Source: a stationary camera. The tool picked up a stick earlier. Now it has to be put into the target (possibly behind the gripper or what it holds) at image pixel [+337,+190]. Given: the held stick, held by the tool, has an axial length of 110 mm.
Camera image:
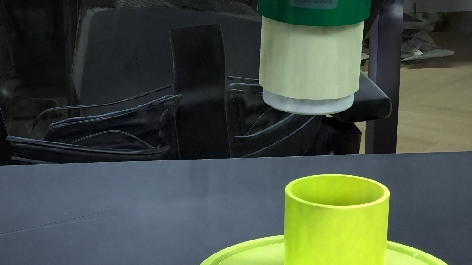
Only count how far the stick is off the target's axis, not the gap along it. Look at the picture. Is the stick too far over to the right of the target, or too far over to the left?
left
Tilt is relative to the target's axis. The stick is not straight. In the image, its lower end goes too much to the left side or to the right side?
left
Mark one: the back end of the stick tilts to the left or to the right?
right
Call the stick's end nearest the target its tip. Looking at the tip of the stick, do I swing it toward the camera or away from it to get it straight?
Toward
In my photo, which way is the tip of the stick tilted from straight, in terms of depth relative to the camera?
Away from the camera
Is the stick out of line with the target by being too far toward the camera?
Yes
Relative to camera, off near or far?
Near
